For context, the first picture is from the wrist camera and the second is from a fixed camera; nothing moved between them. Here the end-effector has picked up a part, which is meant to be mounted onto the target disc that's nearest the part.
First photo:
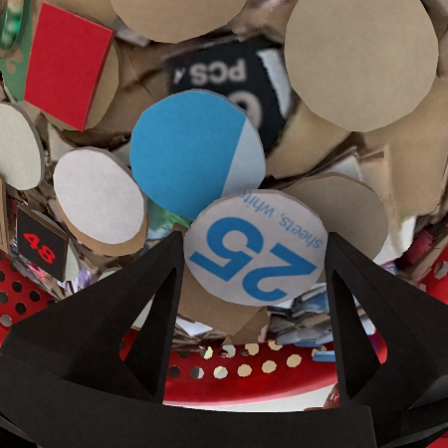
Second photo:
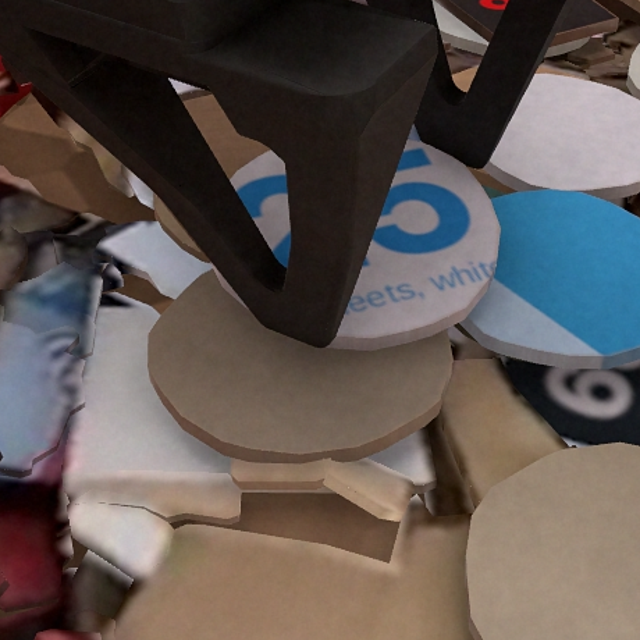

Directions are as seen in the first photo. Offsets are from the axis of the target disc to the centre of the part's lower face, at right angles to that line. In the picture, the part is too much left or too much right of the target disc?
Too much left

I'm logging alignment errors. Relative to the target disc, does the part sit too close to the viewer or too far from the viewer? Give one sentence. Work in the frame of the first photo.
It sits too far from the viewer.

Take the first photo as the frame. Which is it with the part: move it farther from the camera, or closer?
Move it closer to the camera, 3.1 mm.

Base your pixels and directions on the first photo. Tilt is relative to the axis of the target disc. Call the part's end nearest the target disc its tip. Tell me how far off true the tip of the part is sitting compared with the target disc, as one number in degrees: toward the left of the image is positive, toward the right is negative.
5.6°

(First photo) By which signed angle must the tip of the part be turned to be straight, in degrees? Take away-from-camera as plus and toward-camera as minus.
-5.0°

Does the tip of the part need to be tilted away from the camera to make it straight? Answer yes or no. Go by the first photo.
no

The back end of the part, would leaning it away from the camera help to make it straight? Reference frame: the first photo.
Yes
